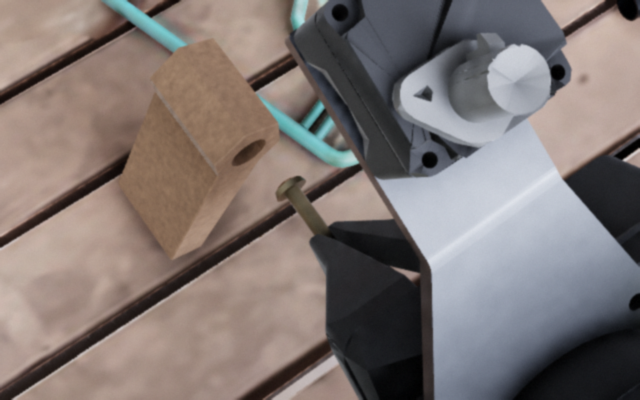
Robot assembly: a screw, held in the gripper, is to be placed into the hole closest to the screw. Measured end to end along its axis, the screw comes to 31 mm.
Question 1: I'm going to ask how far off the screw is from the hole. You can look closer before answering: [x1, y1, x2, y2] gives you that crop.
[170, 70, 360, 260]
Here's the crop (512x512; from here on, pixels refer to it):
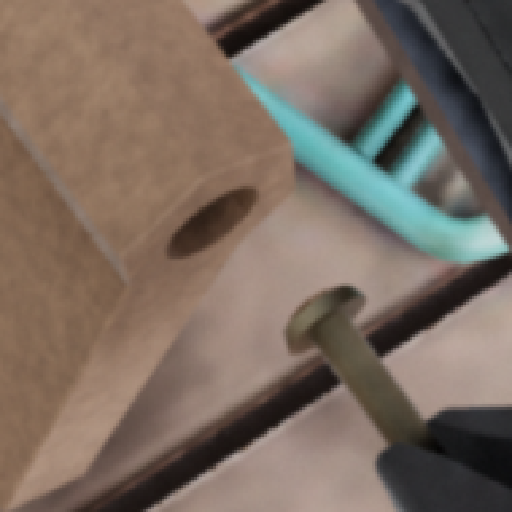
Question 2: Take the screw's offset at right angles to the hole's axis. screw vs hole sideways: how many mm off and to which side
3 mm, right
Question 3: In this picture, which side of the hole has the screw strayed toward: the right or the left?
It has strayed toward the right.
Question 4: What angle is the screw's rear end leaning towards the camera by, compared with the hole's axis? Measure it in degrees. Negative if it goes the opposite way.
-1
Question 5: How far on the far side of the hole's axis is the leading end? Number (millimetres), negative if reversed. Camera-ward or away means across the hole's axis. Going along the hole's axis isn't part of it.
-3
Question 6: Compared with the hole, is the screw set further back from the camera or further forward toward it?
Further forward
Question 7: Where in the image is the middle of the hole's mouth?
[212, 223]
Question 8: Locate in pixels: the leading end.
[312, 304]
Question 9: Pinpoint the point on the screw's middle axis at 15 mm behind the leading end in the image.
[392, 414]
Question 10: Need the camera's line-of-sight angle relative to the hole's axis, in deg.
71 degrees
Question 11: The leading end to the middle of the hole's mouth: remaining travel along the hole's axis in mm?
15 mm
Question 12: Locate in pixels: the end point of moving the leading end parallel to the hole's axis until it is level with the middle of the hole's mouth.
[232, 198]
